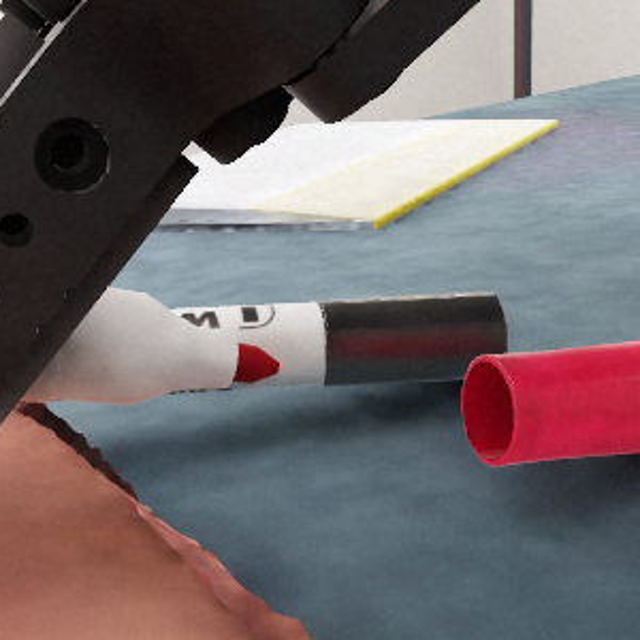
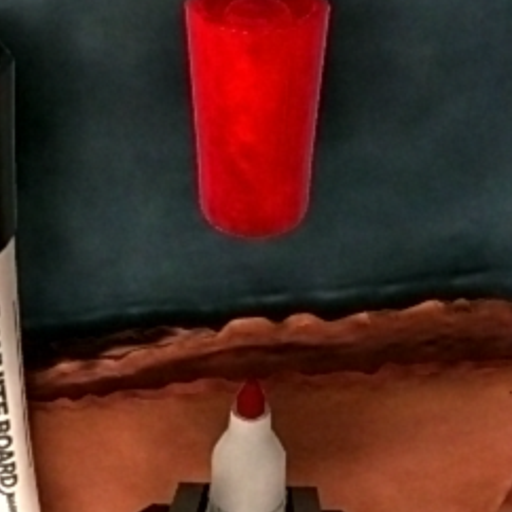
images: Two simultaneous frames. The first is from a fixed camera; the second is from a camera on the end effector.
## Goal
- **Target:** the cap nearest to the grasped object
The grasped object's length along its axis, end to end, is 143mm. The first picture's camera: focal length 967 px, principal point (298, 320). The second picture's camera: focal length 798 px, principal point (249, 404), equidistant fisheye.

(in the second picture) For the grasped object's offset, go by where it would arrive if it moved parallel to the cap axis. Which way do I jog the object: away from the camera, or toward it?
away

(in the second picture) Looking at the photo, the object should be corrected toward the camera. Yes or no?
No

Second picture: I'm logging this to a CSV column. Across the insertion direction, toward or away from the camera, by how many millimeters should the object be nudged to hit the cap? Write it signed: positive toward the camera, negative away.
-8.1

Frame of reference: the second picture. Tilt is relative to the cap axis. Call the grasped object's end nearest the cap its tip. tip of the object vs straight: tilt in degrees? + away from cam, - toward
+11°

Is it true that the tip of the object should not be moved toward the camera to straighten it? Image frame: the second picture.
No
